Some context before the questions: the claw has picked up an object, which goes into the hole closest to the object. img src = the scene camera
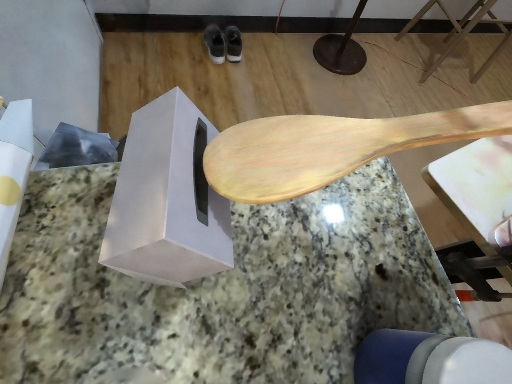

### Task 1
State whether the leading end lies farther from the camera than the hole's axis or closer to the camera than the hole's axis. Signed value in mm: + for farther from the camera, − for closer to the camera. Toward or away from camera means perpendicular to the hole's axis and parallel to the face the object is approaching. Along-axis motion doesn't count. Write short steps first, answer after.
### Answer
Leading end at (203,164), hole at (200,163)
Gap along the axis ≈ 2.1 mm
Pushed straight in, it lands at (200,165)
Its miss has a component of 1.3 px closer to the camera
Scale that way ≈ 0.82 px/mm
Offset = 1.3 / 0.82 = 1.6 mm
Answer: -1.6
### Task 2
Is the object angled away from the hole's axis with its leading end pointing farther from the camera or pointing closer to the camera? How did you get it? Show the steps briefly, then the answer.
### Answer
If it were straight, the object would be seen about 62° from end-on
It's seen about 79° from end-on
Its tail end leans 79 - 62 = 17° farther from the camera, so its leading end points closer to the camera
Answer: Closer
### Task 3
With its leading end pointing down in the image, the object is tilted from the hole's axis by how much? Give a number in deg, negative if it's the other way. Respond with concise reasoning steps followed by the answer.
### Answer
Leading end at (203,164)
50 mm back along its center line: (288,152)
If it were straight, that would be at (282,127)
The difference has a component of 26.2 px down in the image
At about 1.84 px/mm, that's 26.2 / 1.84 = 14.2 mm
Its tail end leans asin(14.2 / 50) = 16° that way, so its leading end points up in the image
Answer: -16
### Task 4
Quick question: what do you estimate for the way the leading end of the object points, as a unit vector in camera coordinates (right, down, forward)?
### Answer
[-0.99, 0.14, 0.00]
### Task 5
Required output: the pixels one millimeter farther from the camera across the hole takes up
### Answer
0.8
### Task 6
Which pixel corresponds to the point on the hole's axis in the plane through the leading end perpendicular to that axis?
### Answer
(203,162)
